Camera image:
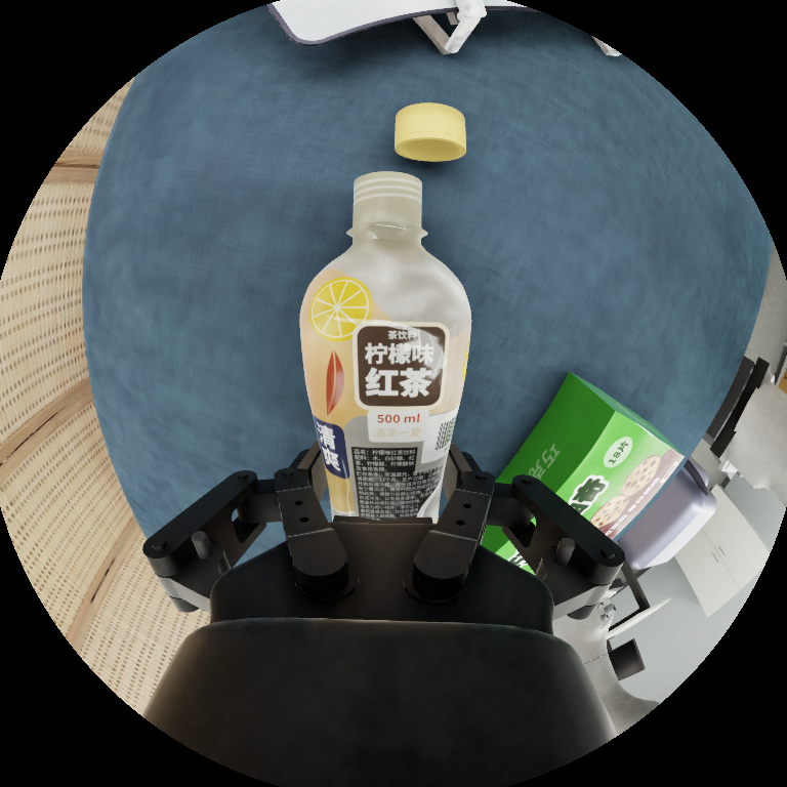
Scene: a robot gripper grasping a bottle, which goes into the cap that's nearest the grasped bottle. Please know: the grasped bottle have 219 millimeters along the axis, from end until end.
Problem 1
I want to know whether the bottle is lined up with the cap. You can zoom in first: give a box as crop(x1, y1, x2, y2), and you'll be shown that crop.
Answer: crop(190, 10, 540, 360)
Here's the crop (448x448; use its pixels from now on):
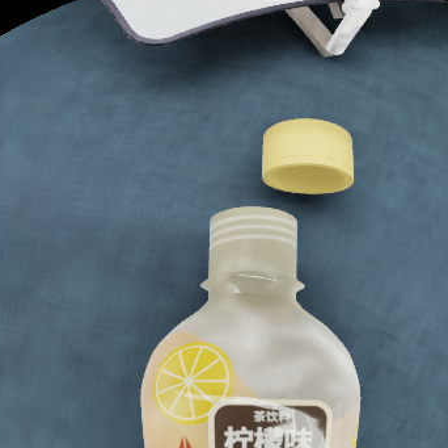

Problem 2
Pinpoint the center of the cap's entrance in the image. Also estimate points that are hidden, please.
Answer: (307, 180)

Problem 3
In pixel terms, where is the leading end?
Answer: (253, 222)

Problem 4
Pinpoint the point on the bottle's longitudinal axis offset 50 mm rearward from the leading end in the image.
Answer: (251, 380)

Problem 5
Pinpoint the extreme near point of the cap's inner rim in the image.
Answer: (310, 165)

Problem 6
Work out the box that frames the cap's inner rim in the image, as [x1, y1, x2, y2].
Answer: [268, 165, 347, 192]

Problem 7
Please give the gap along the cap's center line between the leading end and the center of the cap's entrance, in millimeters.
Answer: 20.8 mm

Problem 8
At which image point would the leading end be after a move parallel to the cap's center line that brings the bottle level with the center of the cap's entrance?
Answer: (254, 163)

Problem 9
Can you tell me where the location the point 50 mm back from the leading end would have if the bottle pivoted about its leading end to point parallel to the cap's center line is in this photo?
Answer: (252, 378)

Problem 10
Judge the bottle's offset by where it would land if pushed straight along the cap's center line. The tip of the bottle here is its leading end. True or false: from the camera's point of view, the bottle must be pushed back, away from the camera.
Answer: True

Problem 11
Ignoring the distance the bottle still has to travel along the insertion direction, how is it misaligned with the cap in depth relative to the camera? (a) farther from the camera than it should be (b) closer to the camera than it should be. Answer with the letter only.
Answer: b

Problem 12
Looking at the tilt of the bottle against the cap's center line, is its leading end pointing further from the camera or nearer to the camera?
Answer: Further

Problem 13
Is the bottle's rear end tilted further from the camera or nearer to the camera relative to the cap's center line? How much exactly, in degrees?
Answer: Nearer, 5 degrees

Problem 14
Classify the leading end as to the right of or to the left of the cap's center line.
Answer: Left
